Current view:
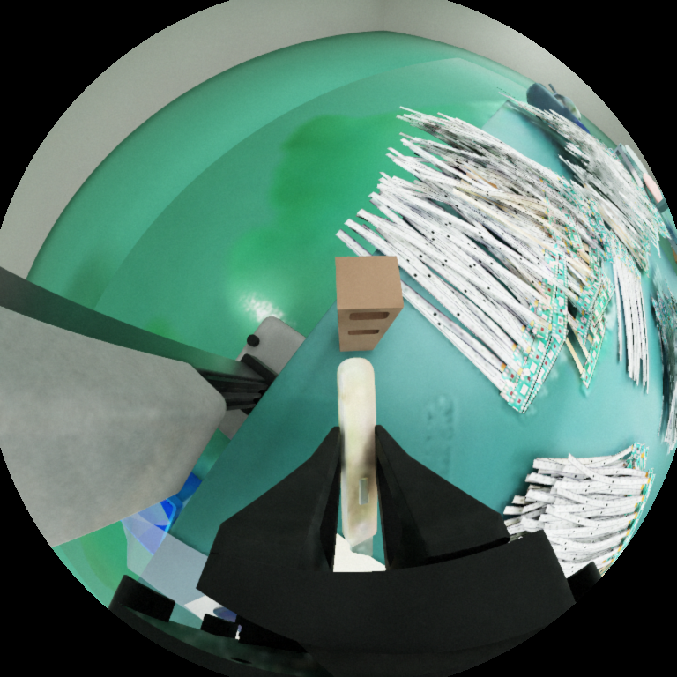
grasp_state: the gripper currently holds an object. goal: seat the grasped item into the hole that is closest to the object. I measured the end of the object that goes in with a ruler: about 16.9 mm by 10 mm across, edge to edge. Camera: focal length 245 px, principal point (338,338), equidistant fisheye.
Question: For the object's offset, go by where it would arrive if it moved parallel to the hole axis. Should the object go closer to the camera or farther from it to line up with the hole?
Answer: Closer
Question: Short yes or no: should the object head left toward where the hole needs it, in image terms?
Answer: No
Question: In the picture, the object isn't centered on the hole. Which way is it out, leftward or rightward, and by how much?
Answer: Leftward, 8.0 mm
